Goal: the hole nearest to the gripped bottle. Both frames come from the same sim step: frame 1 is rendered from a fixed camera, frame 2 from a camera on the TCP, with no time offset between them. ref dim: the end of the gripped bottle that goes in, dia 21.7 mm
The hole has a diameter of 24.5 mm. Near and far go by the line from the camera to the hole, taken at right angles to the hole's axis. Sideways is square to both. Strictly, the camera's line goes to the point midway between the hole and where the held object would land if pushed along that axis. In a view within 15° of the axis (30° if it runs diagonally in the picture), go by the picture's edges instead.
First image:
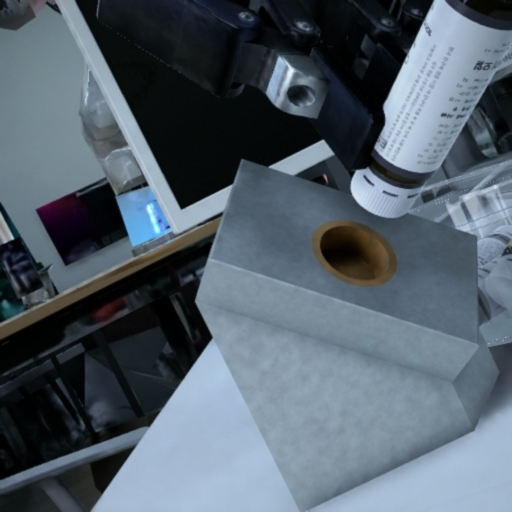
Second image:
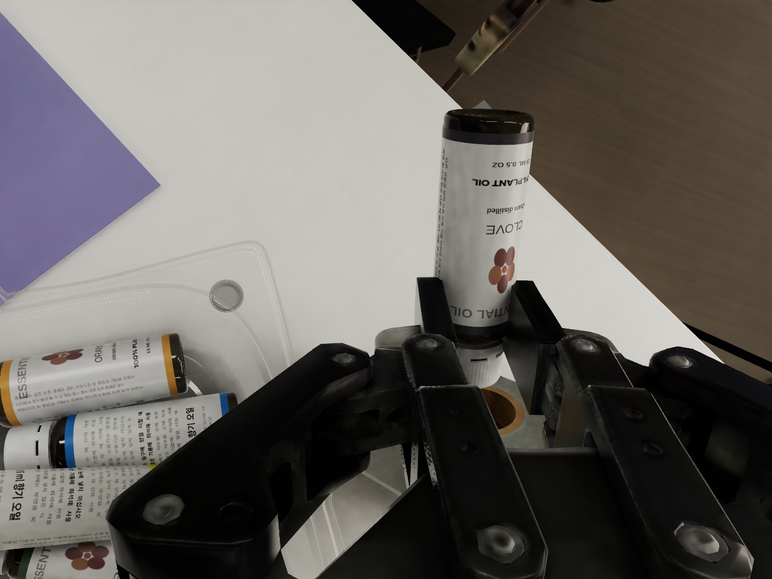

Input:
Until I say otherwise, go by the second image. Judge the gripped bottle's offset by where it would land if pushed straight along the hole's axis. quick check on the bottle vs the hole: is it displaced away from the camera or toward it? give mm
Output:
toward the camera, 8 mm
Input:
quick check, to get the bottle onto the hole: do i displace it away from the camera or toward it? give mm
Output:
away from the camera, 8 mm
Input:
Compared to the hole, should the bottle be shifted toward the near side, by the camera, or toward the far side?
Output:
Toward the far side, 8 mm.
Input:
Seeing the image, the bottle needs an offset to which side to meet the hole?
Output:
The right
